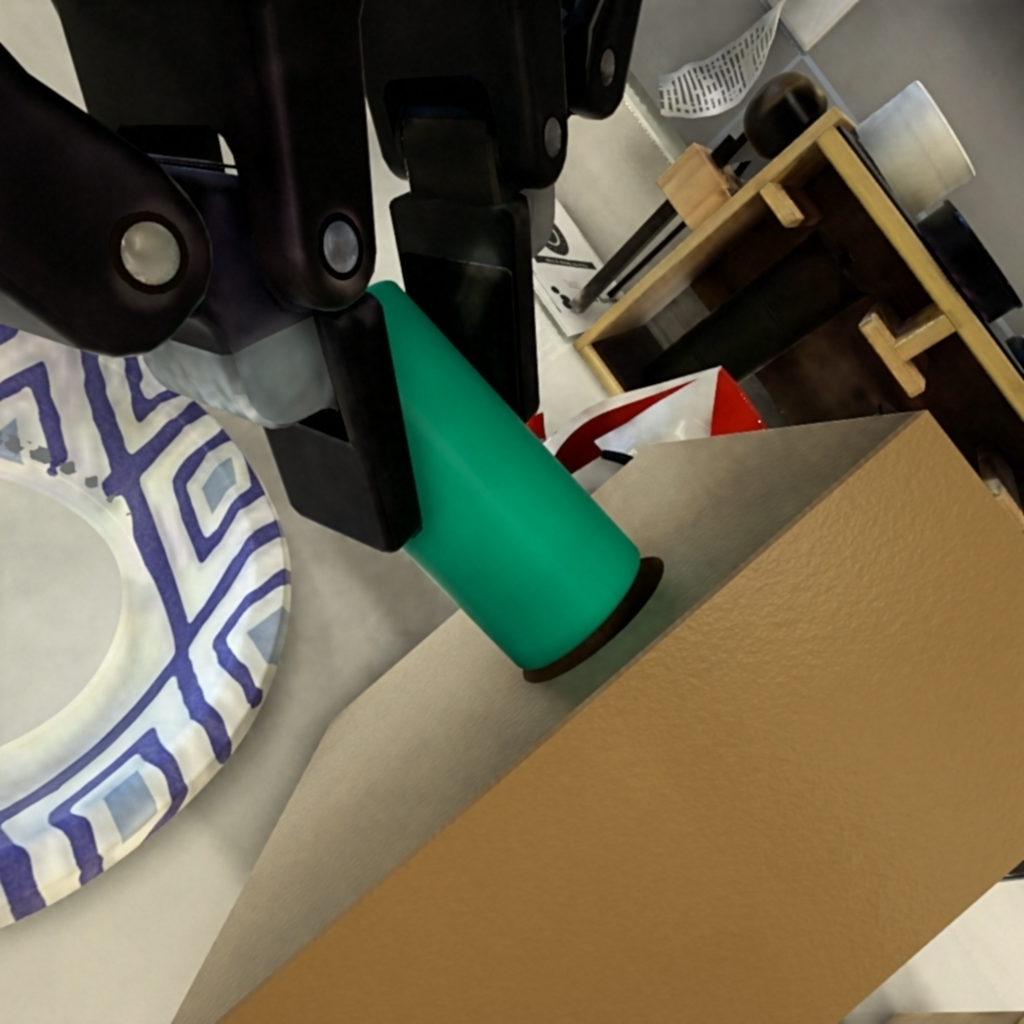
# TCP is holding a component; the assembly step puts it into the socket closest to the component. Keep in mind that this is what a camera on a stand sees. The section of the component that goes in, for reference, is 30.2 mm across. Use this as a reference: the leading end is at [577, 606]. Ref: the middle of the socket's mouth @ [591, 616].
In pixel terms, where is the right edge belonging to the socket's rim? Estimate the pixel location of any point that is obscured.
[659, 557]
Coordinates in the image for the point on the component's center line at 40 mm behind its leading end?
[417, 442]
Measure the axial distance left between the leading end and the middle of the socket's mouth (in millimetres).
2 mm
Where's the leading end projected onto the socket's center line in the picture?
[582, 606]
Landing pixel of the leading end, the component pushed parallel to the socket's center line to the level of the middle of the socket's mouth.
[586, 616]
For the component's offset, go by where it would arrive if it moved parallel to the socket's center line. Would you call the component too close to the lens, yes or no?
No
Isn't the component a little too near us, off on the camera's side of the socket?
No
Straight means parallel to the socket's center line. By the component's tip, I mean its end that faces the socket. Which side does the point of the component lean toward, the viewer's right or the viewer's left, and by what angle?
The viewer's right, 3°
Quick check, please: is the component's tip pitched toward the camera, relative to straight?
No
